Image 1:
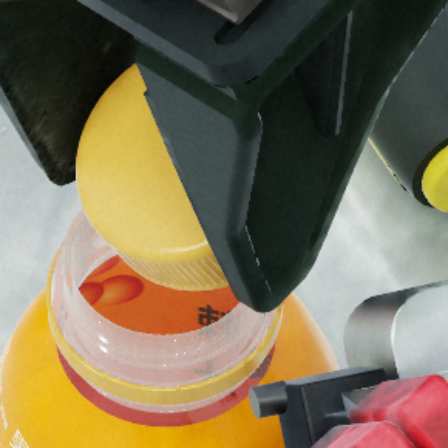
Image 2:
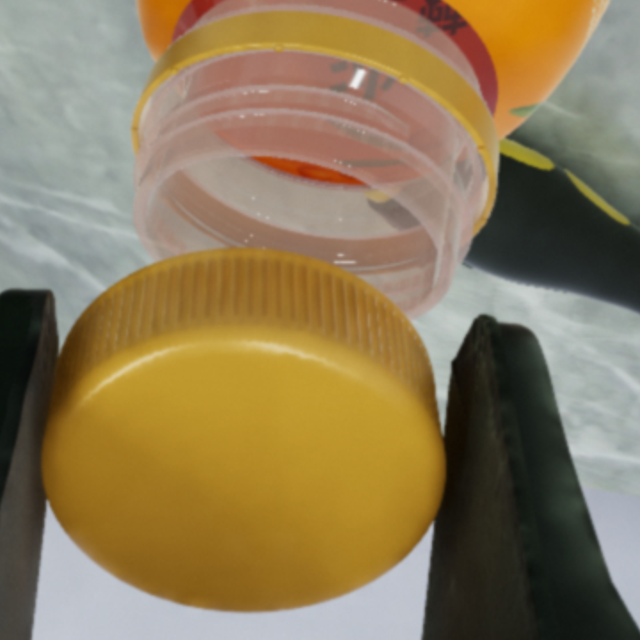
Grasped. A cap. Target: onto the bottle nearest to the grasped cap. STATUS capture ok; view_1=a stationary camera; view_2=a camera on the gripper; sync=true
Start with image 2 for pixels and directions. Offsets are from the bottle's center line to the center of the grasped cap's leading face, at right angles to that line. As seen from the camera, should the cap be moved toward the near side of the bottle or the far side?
near

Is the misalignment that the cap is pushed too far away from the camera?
Yes

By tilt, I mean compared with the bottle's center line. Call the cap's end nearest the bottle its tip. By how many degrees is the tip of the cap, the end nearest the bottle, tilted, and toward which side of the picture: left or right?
9° to the left

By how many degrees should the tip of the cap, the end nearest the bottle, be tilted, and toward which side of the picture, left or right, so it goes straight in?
9° to the right

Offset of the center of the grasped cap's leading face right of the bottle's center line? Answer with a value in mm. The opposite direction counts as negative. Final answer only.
-1

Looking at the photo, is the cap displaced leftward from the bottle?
Yes

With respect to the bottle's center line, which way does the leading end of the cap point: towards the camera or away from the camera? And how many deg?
23° away

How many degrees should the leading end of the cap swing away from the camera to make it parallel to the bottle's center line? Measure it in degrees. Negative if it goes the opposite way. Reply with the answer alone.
-23
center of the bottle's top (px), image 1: (163, 255)
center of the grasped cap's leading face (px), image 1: (213, 177)
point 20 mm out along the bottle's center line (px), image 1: (162, 186)
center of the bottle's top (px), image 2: (288, 251)
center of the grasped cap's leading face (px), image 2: (243, 399)
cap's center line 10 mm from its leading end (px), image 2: (242, 469)
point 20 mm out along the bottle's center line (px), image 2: (245, 424)
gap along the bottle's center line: 13 mm
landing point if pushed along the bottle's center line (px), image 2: (268, 298)
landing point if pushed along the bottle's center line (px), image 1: (213, 221)
